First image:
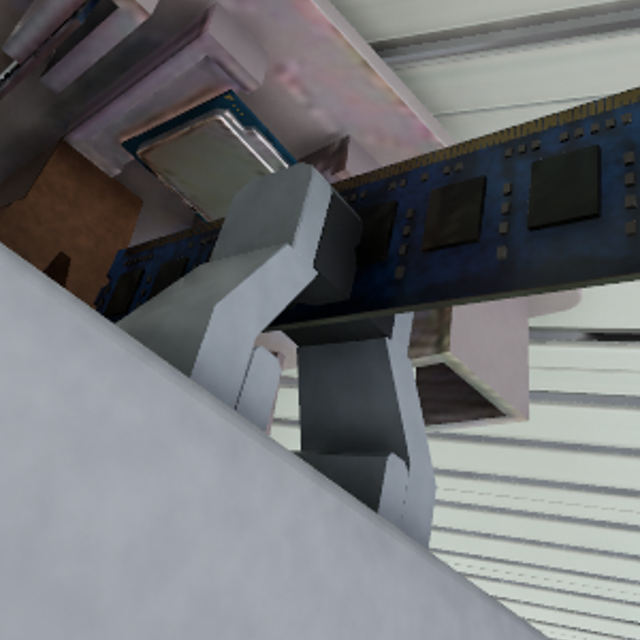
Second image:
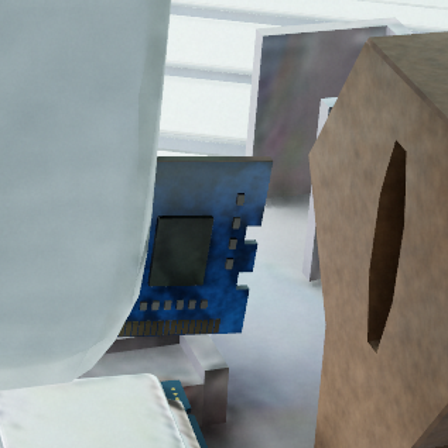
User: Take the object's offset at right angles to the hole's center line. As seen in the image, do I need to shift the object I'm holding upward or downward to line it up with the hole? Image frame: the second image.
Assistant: downward
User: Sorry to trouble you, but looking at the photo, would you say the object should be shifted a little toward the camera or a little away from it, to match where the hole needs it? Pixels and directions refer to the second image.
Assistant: toward
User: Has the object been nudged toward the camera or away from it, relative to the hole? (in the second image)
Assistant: Away from it
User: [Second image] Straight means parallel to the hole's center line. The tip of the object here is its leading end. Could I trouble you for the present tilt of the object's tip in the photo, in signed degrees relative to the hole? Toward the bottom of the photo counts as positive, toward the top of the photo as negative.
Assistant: +6°
